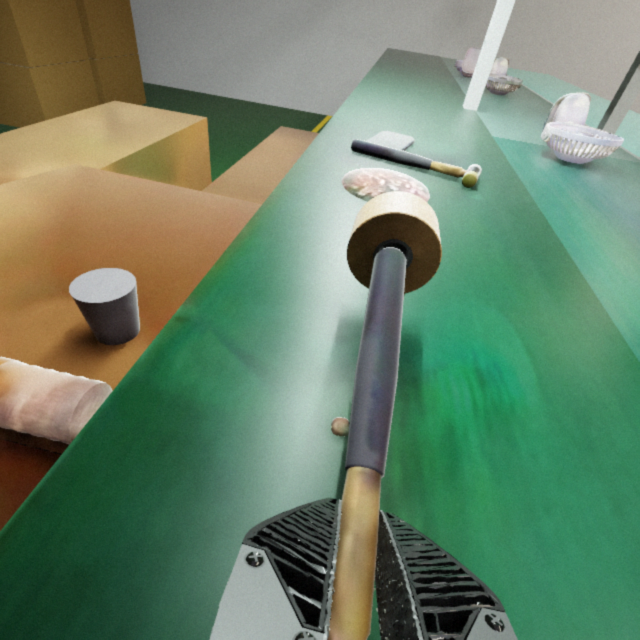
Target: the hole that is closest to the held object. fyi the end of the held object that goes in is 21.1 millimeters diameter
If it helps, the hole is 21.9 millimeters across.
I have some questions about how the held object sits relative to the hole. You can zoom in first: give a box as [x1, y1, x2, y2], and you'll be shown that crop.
[320, 230, 450, 360]
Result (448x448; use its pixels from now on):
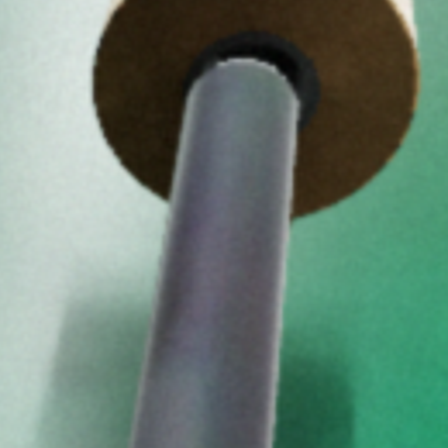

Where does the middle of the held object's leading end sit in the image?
(243, 95)

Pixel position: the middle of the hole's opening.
(251, 93)

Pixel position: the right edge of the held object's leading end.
(292, 98)

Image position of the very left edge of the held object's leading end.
(194, 92)

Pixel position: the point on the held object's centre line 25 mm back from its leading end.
(232, 179)

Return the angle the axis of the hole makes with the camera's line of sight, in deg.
29.2

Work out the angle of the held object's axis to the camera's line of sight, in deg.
37.3

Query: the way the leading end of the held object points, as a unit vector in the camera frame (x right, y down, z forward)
[0.20, -0.72, 0.66]

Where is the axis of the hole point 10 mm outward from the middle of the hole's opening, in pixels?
(248, 118)

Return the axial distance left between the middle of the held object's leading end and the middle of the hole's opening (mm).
7.6

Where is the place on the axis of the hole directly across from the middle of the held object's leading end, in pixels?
(249, 112)

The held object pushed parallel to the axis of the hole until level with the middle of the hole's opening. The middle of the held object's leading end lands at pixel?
(244, 76)

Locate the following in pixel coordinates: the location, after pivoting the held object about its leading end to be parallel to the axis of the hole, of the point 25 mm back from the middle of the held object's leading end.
(236, 163)

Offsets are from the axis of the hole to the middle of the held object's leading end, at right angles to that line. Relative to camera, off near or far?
Near

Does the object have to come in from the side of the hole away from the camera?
No

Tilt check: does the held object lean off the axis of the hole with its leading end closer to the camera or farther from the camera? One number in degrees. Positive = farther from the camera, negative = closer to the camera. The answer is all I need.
-8.0

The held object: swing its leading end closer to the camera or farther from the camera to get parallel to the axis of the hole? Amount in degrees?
8.0° farther

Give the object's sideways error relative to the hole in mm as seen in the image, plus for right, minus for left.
-1.5 mm
